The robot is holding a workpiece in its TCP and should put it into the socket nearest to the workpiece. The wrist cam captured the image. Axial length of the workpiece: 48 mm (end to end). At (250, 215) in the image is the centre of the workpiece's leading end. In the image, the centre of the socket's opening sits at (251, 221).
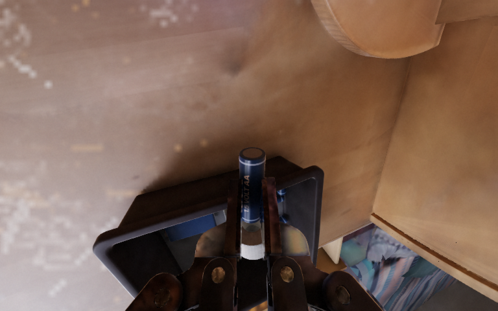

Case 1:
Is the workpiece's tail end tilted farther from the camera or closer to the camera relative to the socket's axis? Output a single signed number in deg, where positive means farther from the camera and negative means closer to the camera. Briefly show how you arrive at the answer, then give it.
Leading end at (250, 215)
30 mm back along its center line: (251, 179)
If it were straight, that would be at (247, 188)
The difference has a component of 9.9 px farther from the camera
At about 1.42 px/mm, that's 9.9 / 1.42 = 7.0 mm
Its tail end leans asin(7.0 / 30) = 13° that way, so its leading end points closer to the camera
Answer: 13

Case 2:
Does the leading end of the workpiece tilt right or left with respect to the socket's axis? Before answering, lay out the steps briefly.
Leading end at (250, 215)
30 mm back along its center line: (251, 179)
If it were straight, that would be at (247, 188)
The difference has a component of 4.0 px right
At about 1.78 px/mm, that's 4.0 / 1.78 = 2.2 mm
Its tail end leans asin(2.2 / 30) = 4° that way, so its leading end points left
Answer: left

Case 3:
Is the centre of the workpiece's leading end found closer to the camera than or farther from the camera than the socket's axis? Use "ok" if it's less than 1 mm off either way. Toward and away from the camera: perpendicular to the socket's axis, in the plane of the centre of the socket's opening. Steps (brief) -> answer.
Leading end at (250, 215), socket at (251, 221)
Gap along the axis ≈ 13.4 mm
Pushed straight in, it lands at (251, 225)
Its miss has a component of 3.8 px closer to the camera
Scale that way ≈ 1.33 px/mm
Offset = 3.8 / 1.33 = 2.9 mm
Answer: closer
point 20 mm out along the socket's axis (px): (250, 206)
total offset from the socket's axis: 2.9 mm
